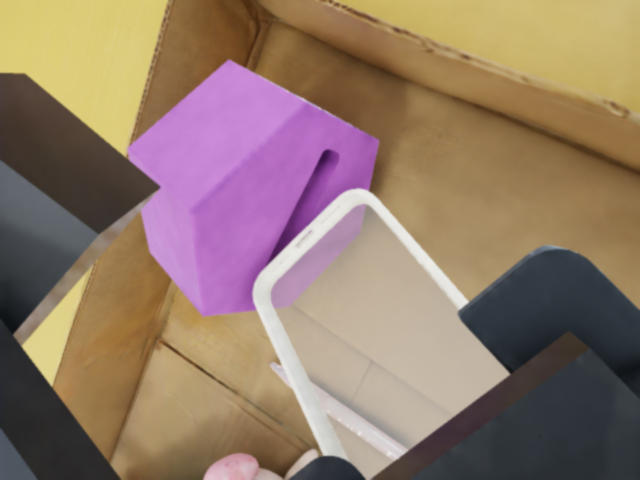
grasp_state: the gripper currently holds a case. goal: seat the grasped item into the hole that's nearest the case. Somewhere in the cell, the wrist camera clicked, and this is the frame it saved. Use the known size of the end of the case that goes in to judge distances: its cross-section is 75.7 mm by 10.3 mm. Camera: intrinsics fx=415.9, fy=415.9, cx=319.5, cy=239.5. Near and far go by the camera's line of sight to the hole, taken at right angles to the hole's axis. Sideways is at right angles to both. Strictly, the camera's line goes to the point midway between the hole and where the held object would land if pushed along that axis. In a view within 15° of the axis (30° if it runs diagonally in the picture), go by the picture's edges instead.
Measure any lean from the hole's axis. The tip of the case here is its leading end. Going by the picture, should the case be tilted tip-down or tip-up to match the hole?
tip-down
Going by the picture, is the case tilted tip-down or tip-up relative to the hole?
tip-up
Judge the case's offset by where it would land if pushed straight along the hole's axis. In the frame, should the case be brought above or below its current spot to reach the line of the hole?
Above
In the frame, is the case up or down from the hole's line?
It's down from the line in the frame.
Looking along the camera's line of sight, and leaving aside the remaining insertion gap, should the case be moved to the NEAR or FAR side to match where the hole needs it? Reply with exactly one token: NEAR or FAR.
FAR
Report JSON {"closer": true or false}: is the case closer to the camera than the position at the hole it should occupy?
{"closer": true}
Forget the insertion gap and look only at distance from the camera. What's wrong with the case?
Too close to the camera.
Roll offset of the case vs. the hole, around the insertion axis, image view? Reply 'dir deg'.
cw 13
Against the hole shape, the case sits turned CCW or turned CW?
CW
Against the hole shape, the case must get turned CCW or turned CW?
CCW
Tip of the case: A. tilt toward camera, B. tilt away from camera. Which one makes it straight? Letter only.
A
